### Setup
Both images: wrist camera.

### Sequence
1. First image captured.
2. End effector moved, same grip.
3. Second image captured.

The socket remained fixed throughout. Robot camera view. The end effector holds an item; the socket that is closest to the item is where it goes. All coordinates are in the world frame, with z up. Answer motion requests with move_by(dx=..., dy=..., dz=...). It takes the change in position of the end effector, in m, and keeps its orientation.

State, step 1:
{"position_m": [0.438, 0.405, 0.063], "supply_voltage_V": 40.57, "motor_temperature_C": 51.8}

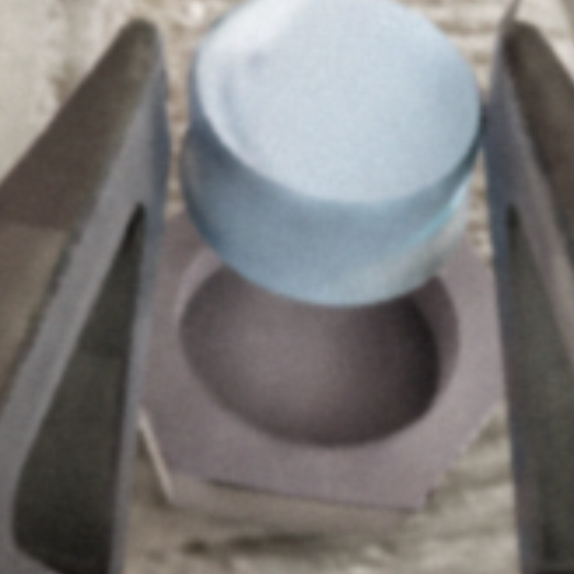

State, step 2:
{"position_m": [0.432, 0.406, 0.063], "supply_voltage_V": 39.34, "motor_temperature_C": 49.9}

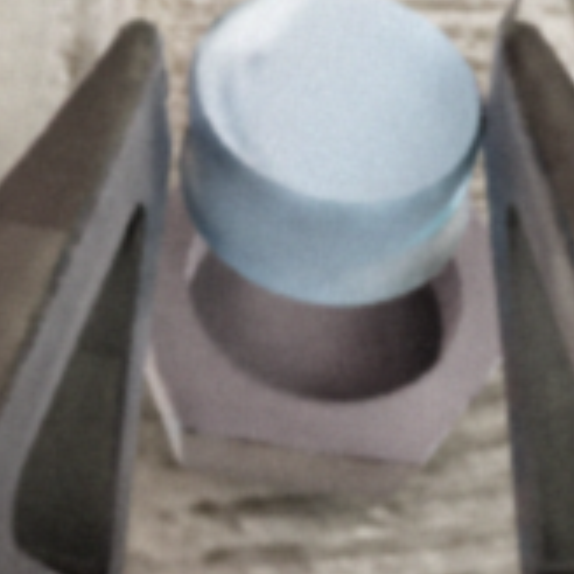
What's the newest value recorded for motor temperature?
49.9 C

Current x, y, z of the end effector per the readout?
[0.432, 0.406, 0.063]
